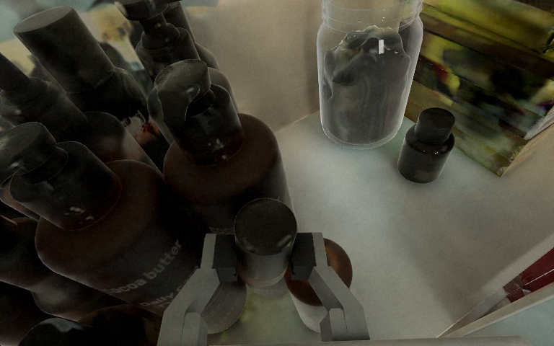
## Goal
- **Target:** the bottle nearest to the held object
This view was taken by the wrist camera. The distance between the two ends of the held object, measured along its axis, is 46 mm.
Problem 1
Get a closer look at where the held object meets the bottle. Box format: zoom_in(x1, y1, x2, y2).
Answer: zoom_in(160, 136, 370, 346)
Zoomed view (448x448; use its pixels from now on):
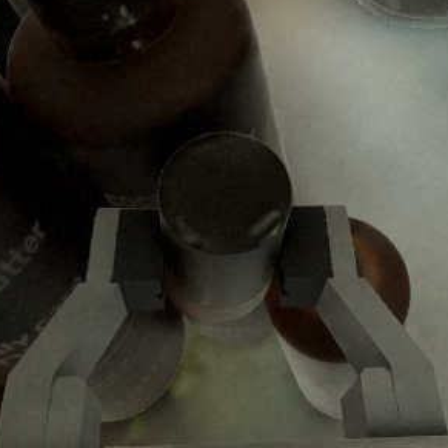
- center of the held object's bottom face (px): [219, 268]
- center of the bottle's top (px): [332, 274]
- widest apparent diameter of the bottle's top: 98 px
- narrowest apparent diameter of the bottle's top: 94 px
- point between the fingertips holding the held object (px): [222, 212]
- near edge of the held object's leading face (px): [234, 321]
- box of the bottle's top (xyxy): [285, 228, 381, 324]
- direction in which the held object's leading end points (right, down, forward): [-0.07, 0.60, 0.79]
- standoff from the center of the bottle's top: 19 mm
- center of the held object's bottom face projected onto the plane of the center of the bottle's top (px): [233, 292]
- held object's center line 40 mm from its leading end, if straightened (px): [179, 198]
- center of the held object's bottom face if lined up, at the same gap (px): [328, 247]

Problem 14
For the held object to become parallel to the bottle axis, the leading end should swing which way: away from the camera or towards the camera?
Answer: towards

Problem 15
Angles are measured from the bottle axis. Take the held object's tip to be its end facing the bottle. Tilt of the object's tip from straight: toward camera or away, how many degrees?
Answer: Away, 5°

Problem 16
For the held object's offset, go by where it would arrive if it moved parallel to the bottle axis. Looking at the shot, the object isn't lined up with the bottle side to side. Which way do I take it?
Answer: Right

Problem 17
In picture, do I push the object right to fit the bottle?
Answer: Yes

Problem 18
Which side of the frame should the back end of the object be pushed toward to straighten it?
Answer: Left

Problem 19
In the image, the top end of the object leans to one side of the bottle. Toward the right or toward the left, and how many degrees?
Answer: Toward the right, 12°
